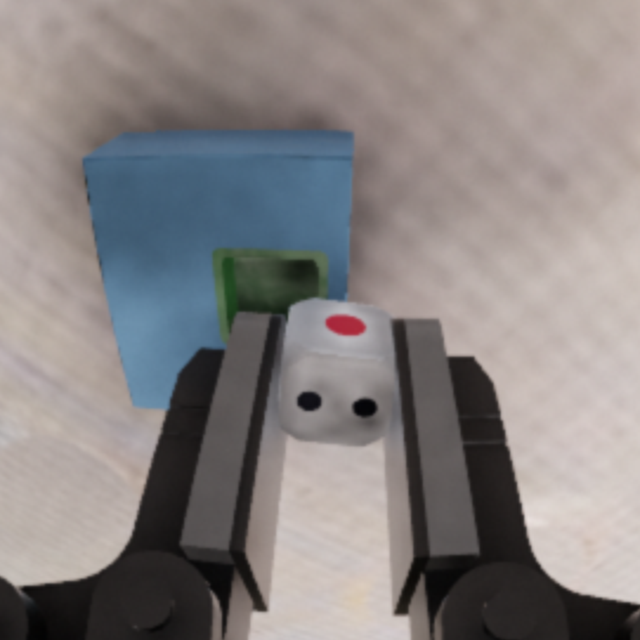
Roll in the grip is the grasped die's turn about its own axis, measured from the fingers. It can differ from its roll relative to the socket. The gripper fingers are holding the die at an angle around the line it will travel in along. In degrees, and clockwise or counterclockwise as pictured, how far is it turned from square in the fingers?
7 degrees, clockwise
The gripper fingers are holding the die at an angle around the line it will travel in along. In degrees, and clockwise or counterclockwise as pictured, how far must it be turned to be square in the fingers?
7 degrees, counterclockwise
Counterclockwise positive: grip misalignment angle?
-7°
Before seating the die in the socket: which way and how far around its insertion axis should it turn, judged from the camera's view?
counterclockwise 7°
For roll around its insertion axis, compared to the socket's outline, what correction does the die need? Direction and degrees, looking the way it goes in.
Counterclockwise 7°
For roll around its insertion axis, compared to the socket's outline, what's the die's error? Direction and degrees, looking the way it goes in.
Clockwise 7°
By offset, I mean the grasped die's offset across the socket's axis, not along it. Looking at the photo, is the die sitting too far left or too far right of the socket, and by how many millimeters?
Too far right, 12.4 mm
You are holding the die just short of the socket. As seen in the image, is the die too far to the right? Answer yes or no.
Yes
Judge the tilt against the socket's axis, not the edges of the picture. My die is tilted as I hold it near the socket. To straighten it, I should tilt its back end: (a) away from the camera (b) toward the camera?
a
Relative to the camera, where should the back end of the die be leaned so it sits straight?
Away from the camera
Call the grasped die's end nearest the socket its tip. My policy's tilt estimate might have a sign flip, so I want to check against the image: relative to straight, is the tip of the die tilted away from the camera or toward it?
The tip is tilted away from the camera.
